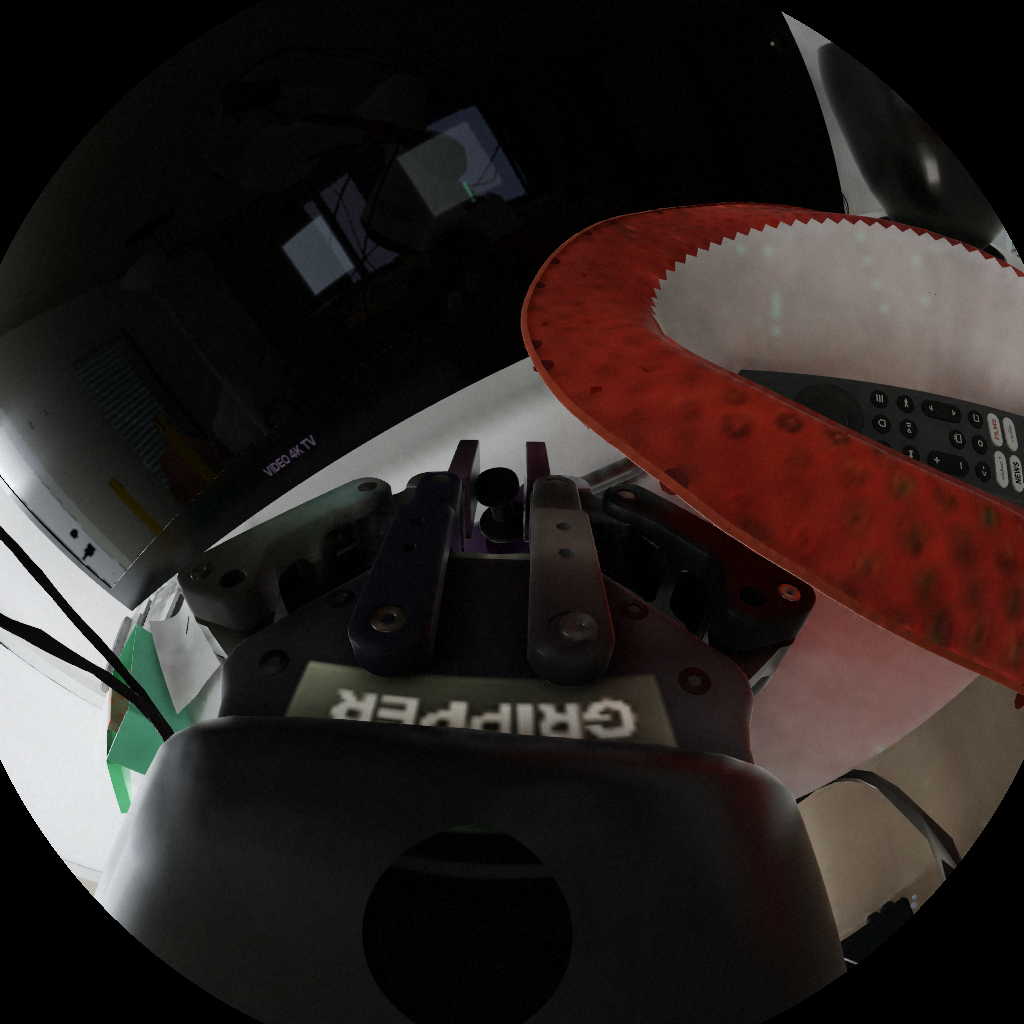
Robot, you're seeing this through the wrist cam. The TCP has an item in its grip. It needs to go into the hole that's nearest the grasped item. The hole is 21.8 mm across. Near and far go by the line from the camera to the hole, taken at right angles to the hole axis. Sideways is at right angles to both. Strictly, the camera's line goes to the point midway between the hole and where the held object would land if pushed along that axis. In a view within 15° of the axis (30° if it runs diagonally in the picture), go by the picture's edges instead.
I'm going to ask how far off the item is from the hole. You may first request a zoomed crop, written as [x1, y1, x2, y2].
[430, 440, 580, 590]
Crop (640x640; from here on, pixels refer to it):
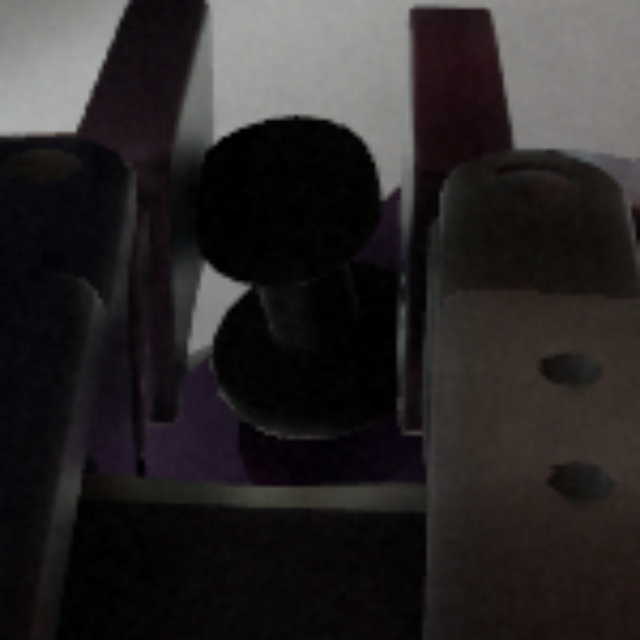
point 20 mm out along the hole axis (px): (238, 266)
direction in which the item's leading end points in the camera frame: [0.17, 0.69, 0.70]
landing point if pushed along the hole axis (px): (346, 386)
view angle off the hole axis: 45.4°
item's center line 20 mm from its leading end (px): (281, 193)
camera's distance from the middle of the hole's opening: 15.2 cm

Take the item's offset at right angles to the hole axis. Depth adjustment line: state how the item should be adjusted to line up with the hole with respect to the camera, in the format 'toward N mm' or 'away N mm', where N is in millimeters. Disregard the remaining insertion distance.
toward 1.3 mm

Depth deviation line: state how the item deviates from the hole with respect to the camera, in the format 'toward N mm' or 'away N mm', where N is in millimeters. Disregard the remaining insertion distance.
away 1.3 mm
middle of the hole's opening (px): (343, 402)
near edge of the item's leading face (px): (376, 428)
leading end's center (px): (324, 358)

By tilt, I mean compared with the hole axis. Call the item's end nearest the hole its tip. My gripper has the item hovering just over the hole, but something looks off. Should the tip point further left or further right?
Further right.

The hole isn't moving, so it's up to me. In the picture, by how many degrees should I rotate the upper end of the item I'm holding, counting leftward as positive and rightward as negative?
15.5°
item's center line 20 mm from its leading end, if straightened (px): (216, 216)

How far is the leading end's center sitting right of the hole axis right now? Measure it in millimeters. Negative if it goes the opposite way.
1.1

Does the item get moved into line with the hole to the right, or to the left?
left
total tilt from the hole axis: 16.5°
